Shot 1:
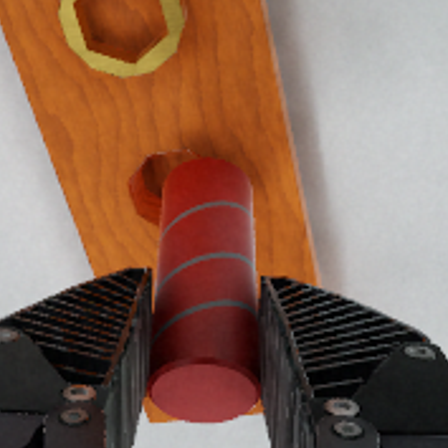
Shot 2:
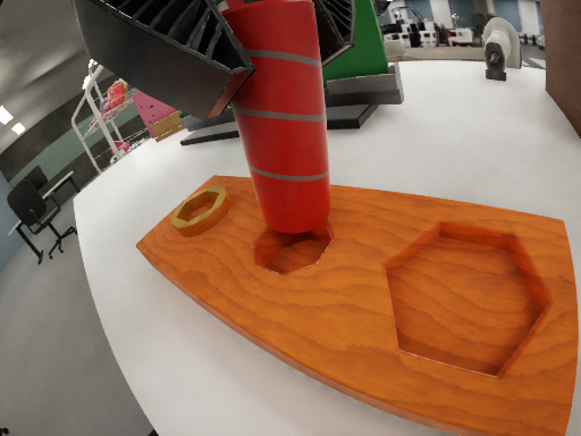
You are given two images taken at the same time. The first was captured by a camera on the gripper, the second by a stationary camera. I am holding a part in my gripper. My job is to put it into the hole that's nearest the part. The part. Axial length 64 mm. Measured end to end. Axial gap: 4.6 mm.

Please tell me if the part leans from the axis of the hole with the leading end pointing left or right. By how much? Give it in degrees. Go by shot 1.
left, 5°
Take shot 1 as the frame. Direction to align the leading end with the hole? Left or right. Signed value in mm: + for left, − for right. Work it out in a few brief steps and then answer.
Leading end at (207, 189), hole at (177, 193)
Gap along the axis ≈ 4.6 mm
Pushed straight in, it lands at (208, 180)
Its miss has a component of 28.4 px right
Scale that way ≈ 3.6 px/mm
Offset = 28.4 / 3.6 = 7.9 mm
Answer: 7.9
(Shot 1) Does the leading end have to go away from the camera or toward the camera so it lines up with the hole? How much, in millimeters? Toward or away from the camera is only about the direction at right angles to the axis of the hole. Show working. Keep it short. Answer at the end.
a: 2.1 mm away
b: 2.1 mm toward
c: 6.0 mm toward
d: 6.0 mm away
Shot 1: leading end at (207, 189), hole at (177, 193)
Shot 2: leading end at (296, 209), hole at (291, 239)
Let g be the gap along the axis, d the offset away from shot 1's camera, and s the offset to the right in shot 1
s ≈ 7.9 mm
In shot 1 it looks -2.8 mm out along the axis: 0.54 g + 0.84 d - 0.03 s = -2.8
In shot 2 it looks 8.7 mm out along the axis: 0.76 g - 0.62 d + 0.19 s = 8.7
Solving: g = 4.6 mm, d = -6.0 mm
Answer: d
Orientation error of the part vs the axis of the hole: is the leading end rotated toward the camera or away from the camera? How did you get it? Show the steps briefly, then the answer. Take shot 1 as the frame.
If it were straight, the part would be seen about 32° from end-on
It's seen about 42° from end-on
Its tail end leans 42 - 32 = 10° away from the camera, so its leading end points toward the camera
Answer: toward
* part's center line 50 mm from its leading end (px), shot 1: (204, 340)
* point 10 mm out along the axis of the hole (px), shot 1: (173, 213)
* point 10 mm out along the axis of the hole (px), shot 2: (281, 216)
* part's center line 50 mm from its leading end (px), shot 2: (270, 58)
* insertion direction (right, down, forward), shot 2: [0.31, 0.75, 0.59]
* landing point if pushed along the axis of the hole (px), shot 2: (300, 219)
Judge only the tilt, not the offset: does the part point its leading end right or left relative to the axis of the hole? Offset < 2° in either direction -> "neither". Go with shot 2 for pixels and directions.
left
